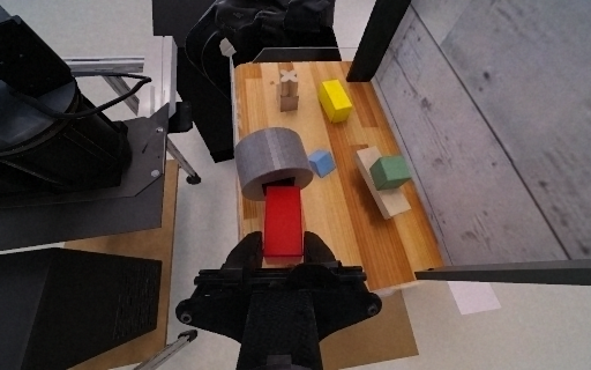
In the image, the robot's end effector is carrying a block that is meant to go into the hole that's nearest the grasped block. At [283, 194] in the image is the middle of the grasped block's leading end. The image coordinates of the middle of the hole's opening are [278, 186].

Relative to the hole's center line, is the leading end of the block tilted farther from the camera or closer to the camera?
farther
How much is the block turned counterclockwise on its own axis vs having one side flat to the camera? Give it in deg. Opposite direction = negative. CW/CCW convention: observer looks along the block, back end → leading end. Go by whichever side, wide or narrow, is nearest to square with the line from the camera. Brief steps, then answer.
Across its leading end, its midline runs from [267, 194] to [299, 194]
Square to the camera, that would run from [267, 194] to [299, 194]
So it's rolled about 0°
Answer: 0
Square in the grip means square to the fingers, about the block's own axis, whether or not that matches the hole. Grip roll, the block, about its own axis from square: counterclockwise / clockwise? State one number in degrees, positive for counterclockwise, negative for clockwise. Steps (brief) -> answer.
Across its leading end, its midline runs from [267, 194] to [299, 194]
Square in the fingers, that would run from [267, 194] to [299, 194]
So it's rolled about 0°
Answer: 0
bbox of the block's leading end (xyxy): [266, 185, 300, 201]
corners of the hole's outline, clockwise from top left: [261, 184], [295, 176], [293, 189], [264, 196]
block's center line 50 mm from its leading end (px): [283, 247]
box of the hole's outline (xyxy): [261, 176, 295, 196]
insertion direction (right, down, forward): [-0.28, -0.89, 0.36]
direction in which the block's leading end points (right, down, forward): [-0.03, -0.85, 0.53]
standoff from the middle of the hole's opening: 6.9 mm
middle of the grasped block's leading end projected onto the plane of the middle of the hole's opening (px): [281, 187]
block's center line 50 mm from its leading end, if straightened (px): [298, 247]
